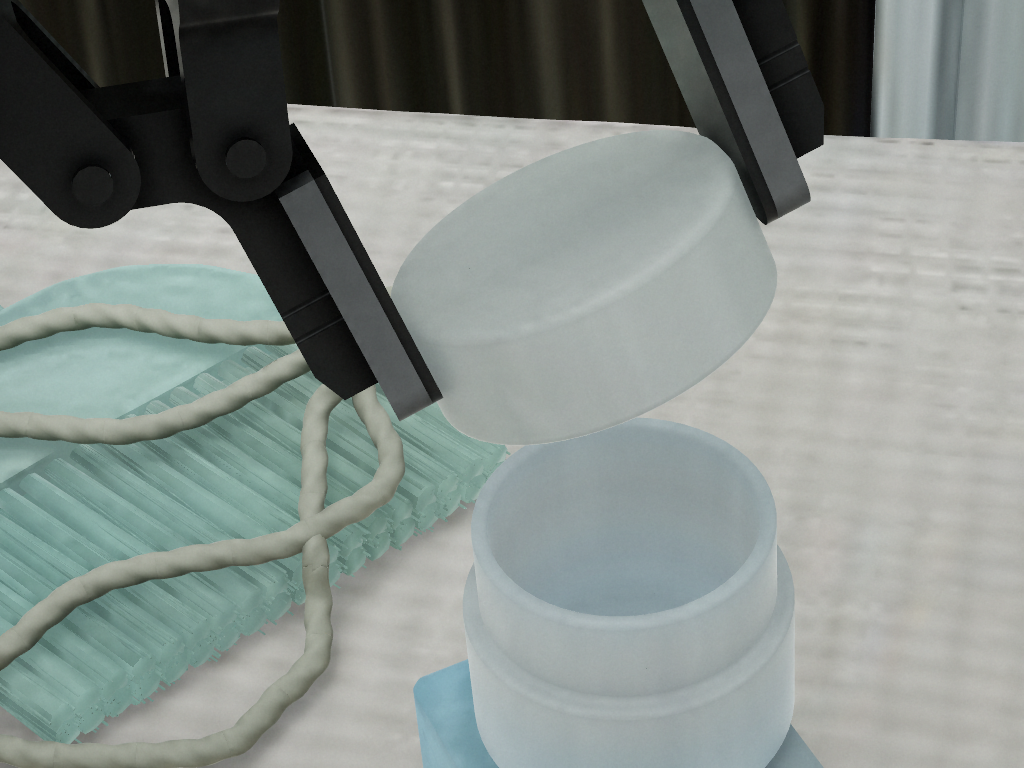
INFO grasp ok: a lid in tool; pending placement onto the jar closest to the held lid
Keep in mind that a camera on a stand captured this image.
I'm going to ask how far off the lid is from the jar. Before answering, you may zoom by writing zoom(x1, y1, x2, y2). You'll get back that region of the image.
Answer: zoom(280, 140, 870, 730)
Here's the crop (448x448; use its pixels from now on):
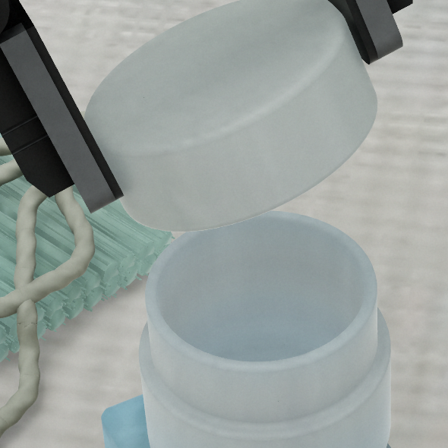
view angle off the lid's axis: 63°
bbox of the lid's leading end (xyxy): [123, 71, 379, 234]

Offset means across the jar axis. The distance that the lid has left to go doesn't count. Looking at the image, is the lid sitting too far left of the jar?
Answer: Yes
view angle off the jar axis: 47°
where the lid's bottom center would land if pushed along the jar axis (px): [257, 285]

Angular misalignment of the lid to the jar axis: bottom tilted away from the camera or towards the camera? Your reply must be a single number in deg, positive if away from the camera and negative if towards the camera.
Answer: -10

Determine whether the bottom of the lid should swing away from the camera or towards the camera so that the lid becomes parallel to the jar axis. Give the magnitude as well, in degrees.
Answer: 10° away
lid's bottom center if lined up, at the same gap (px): [252, 148]

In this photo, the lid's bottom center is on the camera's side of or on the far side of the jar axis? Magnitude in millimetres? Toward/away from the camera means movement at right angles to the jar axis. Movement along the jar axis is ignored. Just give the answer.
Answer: 0.0 mm
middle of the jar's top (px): [260, 285]
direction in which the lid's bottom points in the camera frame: [0.39, 0.80, 0.46]
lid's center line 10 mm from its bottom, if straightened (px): [246, 106]
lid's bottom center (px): [248, 149]
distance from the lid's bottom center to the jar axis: 0.7 mm
